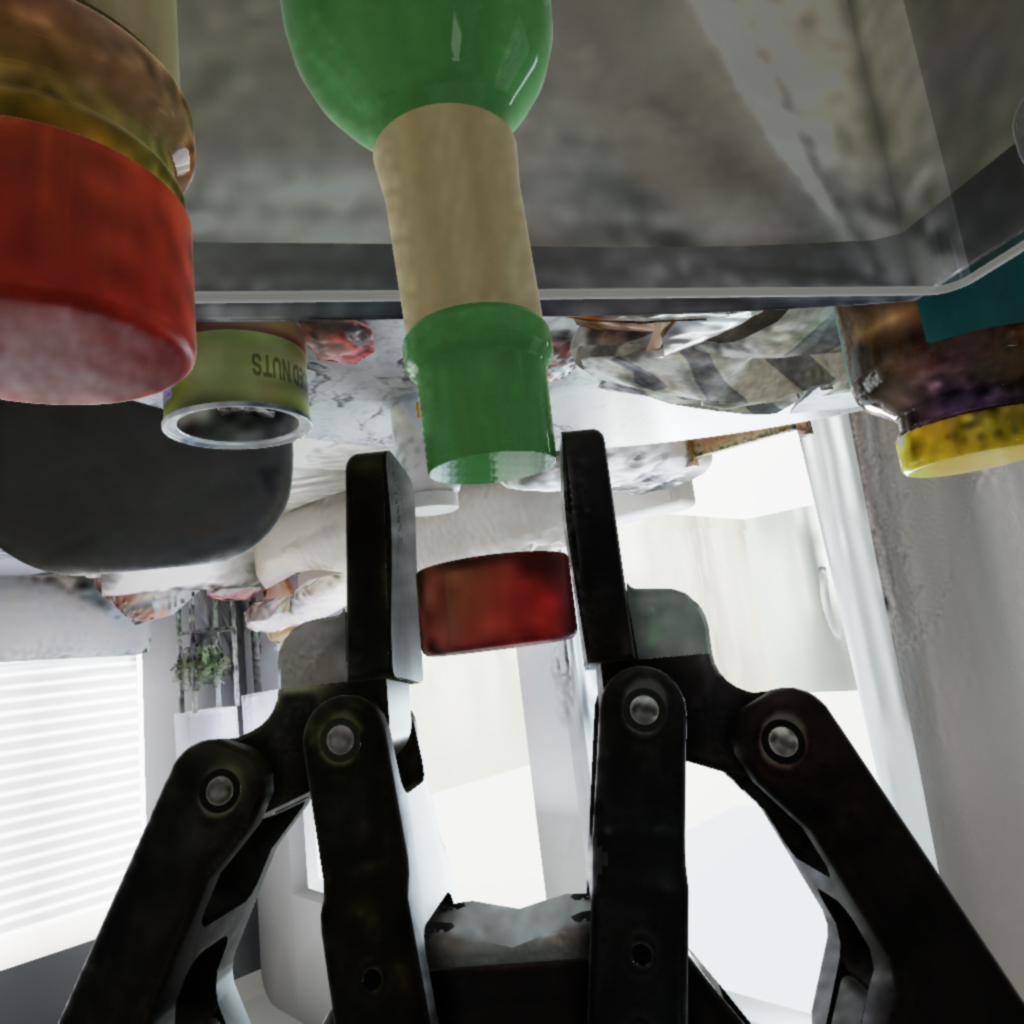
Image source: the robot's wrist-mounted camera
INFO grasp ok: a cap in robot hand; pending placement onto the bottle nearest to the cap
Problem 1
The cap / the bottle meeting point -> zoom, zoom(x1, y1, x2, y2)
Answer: zoom(320, 410, 620, 710)
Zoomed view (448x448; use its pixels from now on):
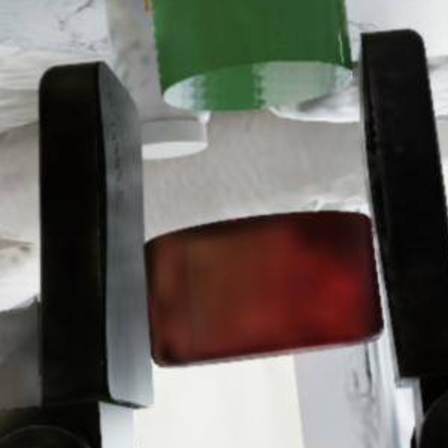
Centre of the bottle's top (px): (258, 88)
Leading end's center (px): (257, 232)
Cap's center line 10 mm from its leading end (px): (268, 326)
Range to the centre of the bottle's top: 11.8 cm
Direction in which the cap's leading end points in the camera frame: [-0.12, -0.97, 0.21]
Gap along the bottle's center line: 15.9 mm
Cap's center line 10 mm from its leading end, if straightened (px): (268, 326)
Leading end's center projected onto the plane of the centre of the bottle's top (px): (240, 88)
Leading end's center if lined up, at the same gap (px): (275, 231)

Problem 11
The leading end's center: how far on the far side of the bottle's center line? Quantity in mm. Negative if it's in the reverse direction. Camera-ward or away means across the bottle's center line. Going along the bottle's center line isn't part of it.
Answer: -0.7

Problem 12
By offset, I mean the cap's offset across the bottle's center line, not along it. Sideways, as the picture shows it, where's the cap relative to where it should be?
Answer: Too far left

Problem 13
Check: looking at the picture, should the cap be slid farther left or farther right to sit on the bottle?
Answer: Farther right

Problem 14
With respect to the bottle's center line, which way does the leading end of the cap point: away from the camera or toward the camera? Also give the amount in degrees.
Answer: 1.6° away
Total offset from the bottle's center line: 2.0 mm
